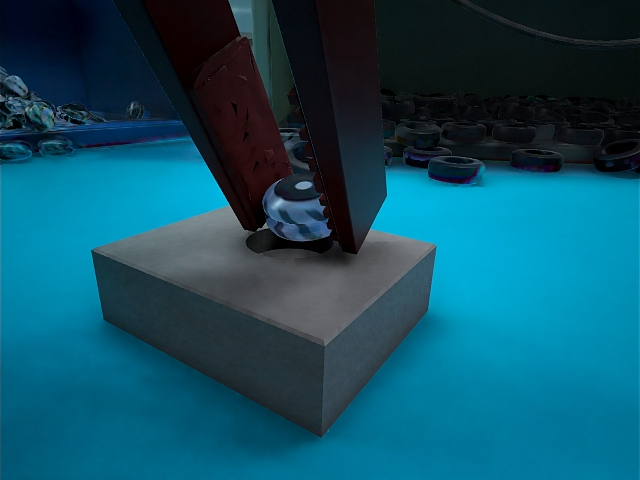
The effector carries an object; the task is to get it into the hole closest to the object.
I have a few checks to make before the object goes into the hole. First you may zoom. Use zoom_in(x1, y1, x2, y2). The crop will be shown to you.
zoom_in(230, 110, 470, 350)
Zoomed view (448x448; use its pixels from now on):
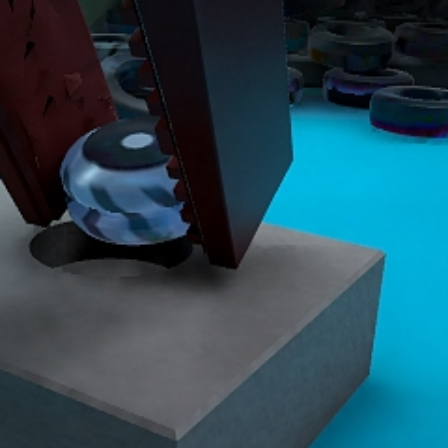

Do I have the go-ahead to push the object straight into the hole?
No. Tilt the object's tail end 8 degrees to the right and 13 degrees away from the viewer, pivoting on its leading end. Move the object 5.2 mm to the left and 1.6 mm toward the viewer. Then push it straight in.

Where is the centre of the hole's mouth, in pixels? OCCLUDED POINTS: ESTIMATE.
[111, 244]

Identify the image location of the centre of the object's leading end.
[147, 213]

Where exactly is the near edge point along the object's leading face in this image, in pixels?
[151, 252]

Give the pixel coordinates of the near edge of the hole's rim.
[109, 277]

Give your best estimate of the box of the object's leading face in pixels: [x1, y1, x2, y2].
[80, 178, 215, 253]

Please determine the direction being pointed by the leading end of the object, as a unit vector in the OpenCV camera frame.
[0.10, 0.82, 0.57]

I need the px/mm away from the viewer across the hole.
2.5

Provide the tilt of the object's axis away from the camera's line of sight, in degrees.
58

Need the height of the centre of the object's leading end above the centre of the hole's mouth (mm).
4.3

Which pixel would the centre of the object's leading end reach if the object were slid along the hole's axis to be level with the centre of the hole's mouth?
[147, 240]
